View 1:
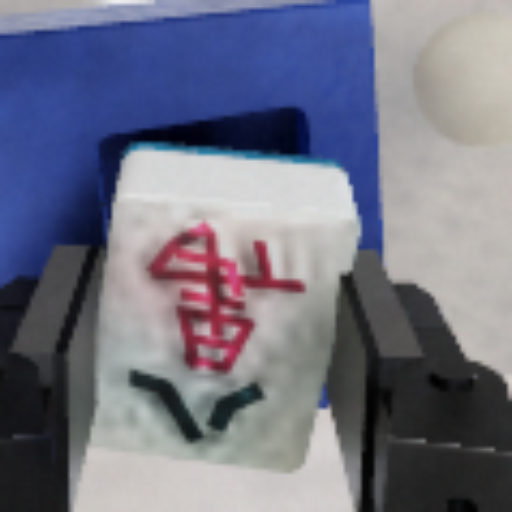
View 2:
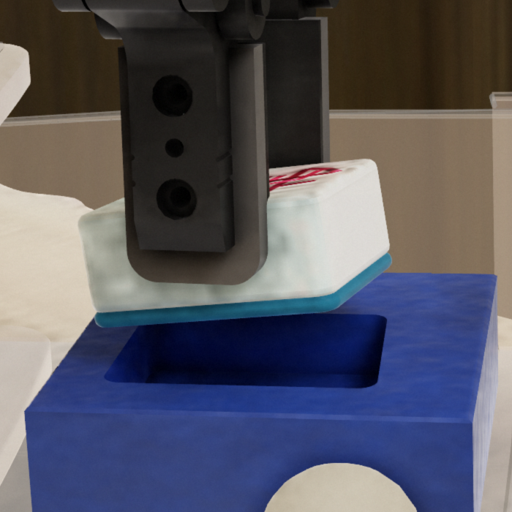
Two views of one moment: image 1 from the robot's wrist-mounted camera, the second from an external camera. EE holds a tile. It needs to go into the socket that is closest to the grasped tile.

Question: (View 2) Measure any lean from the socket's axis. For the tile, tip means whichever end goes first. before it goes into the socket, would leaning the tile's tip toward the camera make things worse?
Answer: yes
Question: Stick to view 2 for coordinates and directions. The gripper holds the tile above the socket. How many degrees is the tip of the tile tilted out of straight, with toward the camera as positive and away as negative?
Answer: +8°
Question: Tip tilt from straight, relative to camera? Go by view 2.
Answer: 8° toward the camera.
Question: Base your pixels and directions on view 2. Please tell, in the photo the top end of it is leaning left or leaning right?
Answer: left
